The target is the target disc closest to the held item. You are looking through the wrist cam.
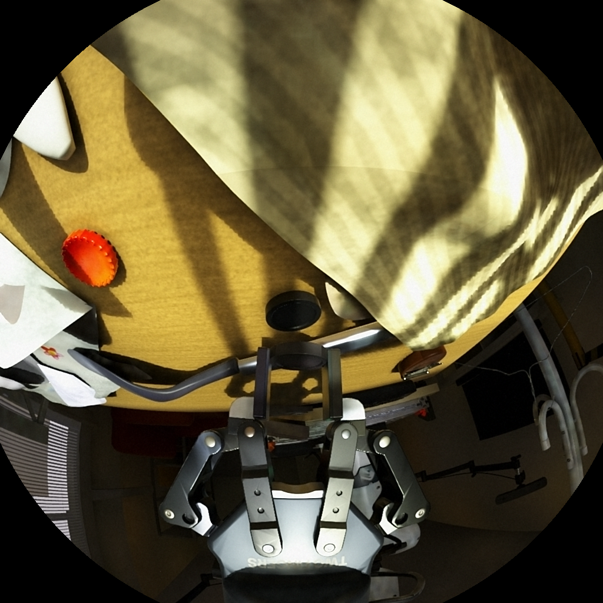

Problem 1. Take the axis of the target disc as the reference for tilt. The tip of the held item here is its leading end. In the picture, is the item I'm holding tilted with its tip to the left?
No
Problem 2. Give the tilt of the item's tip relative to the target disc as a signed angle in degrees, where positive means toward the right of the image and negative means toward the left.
+10°
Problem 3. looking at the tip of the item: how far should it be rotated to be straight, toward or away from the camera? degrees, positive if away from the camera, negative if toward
+5°
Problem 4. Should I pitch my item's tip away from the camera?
Yes.
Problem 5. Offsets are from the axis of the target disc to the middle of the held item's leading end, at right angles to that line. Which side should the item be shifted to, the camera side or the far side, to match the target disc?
The camera side, 5.8 mm.
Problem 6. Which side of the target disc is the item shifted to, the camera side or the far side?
The far side, 5.8 mm.
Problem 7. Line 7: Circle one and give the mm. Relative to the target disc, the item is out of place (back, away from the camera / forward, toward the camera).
Back, away from the camera, 5.8 mm
